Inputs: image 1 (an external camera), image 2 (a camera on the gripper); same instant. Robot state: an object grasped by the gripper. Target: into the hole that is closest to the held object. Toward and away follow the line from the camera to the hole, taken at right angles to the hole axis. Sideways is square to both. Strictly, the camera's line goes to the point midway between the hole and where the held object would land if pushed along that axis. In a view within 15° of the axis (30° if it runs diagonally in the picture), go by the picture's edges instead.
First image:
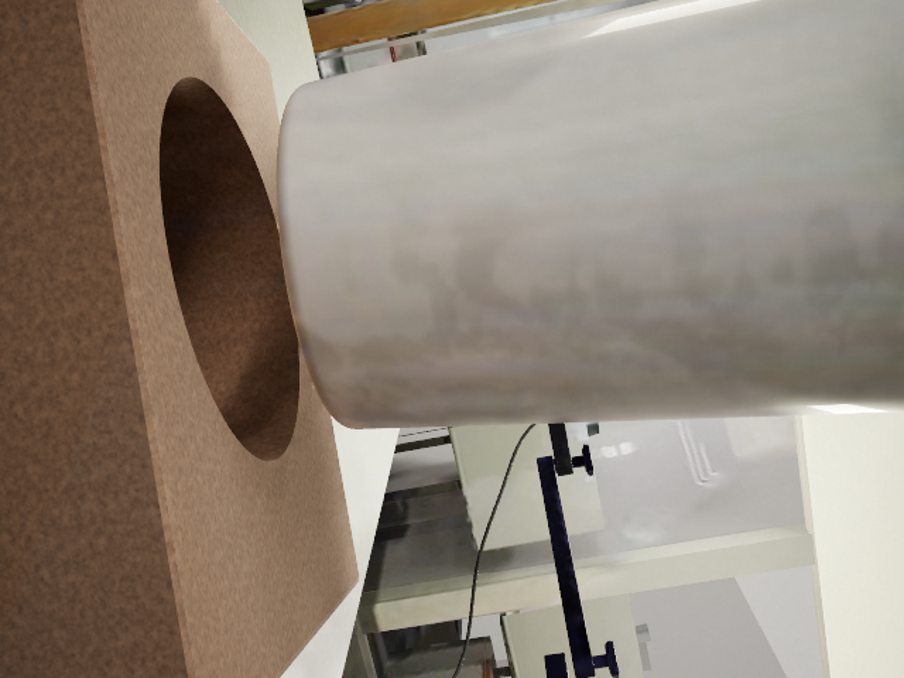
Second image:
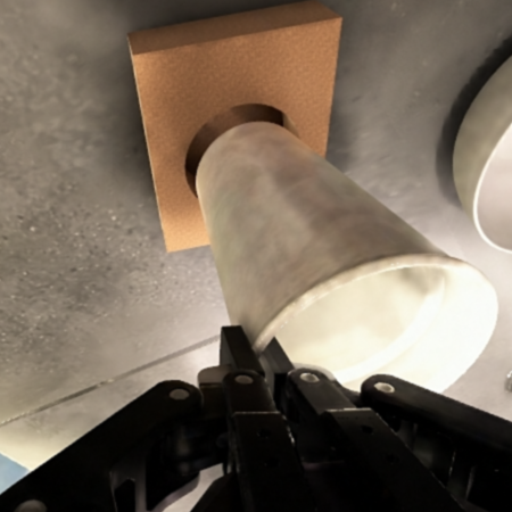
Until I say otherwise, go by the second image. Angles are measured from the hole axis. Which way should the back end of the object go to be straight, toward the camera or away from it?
Away from the camera, by 3°.
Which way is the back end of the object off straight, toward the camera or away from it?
Toward the camera, by 3°.
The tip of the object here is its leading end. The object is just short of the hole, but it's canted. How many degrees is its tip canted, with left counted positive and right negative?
+3°
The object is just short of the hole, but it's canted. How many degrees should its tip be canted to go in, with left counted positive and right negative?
-3°
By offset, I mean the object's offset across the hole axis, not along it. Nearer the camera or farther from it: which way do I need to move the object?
Farther from it.
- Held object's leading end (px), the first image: [325, 260]
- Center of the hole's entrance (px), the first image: [241, 271]
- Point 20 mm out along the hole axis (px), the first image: [342, 251]
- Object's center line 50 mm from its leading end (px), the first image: [587, 226]
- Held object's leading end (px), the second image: [248, 174]
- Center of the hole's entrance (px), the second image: [243, 162]
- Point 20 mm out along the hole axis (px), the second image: [251, 178]
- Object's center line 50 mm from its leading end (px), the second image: [276, 218]
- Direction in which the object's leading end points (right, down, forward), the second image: [-0.17, -0.63, 0.76]
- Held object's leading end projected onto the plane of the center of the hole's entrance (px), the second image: [241, 161]
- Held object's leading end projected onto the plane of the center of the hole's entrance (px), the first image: [243, 276]
